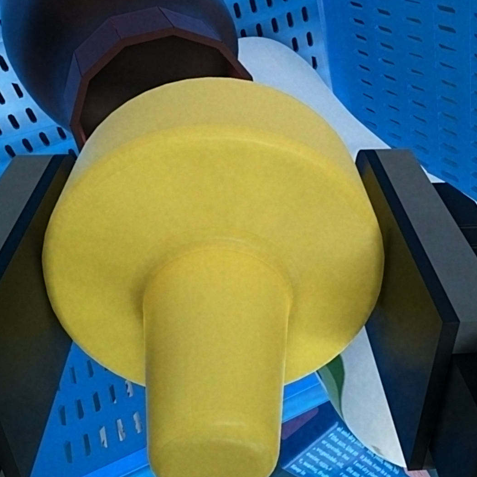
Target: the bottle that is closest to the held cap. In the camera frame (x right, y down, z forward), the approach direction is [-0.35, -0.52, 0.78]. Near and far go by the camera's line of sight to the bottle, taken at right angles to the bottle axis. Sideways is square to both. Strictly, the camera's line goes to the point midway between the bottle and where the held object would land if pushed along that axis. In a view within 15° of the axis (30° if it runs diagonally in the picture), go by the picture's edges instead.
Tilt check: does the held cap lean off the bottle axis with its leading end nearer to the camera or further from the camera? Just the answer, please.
further
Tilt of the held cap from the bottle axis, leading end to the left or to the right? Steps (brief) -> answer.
Leading end at (218, 215)
30 mm back along its center line: (215, 379)
If it were straight, that would be at (300, 369)
The difference has a component of 79.2 px to the left
At about 10.01 px/mm, that's 79.2 / 10.01 = 7.9 mm
Its back end leans asin(7.9 / 30) = 15° that way, so its leading end points to the right
So: right
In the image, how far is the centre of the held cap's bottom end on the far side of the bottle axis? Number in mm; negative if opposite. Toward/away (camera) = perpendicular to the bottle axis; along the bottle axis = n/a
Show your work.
Leading end at (218, 215), bottle at (169, 122)
Gap along the axis ≈ 32.4 mm
Pushed straight on, it lands at (169, 122)
Its miss has a component of 0.2 px further from the camera
Scale that way ≈ 4.92 px/mm
Offset = 0.2 / 4.92 = 0.0 mm
So: 0.0
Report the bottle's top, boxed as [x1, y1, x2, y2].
[71, 27, 258, 202]
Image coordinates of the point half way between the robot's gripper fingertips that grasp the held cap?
(219, 227)
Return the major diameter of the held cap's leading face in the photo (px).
291 px
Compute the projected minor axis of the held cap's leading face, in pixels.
244 px
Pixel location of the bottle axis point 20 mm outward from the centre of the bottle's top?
(196, 173)
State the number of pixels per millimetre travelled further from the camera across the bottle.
4.9
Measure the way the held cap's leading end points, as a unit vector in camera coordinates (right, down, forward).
[-0.07, -0.54, 0.84]
